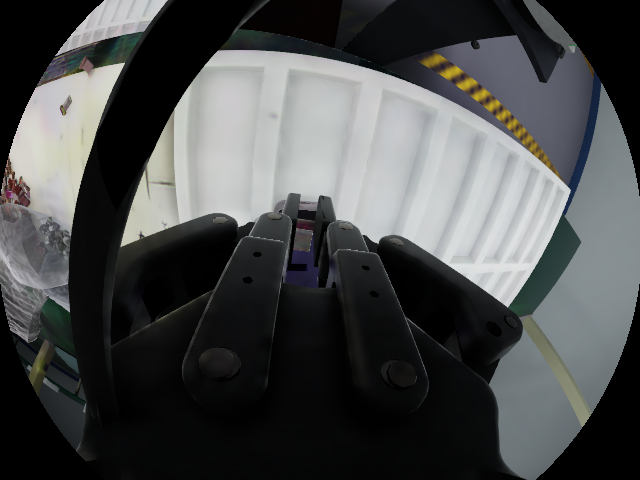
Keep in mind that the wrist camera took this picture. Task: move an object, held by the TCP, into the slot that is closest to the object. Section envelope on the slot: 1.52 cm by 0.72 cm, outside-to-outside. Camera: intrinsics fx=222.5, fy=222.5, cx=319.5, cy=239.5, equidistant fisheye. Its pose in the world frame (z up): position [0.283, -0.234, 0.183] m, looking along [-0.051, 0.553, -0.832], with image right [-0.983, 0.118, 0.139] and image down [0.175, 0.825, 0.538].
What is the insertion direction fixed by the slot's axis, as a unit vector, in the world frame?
[0.29, 0.96, 0.00]

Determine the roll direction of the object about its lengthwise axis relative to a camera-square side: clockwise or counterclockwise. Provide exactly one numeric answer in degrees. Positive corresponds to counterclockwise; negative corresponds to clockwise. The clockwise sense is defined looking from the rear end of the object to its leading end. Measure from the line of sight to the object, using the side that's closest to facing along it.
4

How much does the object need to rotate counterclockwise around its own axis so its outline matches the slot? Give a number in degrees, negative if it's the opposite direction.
7

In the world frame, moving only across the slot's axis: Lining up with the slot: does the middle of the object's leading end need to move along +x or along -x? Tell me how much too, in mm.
2.1 mm +x

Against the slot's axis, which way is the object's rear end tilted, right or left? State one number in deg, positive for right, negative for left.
1

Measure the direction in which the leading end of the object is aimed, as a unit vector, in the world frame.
[0.30, 0.95, 0.00]

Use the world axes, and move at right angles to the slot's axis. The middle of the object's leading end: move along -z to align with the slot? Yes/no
No

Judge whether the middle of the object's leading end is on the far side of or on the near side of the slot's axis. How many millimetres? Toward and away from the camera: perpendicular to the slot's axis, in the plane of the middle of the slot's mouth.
2.5 mm to the far side

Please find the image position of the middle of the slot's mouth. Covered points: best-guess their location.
(295, 267)

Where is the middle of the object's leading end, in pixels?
(301, 250)

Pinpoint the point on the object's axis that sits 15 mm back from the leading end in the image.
(304, 228)

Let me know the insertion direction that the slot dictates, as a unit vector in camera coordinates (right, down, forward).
[-0.17, 0.84, 0.51]

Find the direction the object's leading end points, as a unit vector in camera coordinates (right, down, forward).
[-0.19, 0.84, 0.51]

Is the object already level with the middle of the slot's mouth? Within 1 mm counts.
No

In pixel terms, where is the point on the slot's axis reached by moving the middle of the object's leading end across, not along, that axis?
(297, 252)

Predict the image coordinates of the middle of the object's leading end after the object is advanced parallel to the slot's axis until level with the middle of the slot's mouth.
(298, 265)
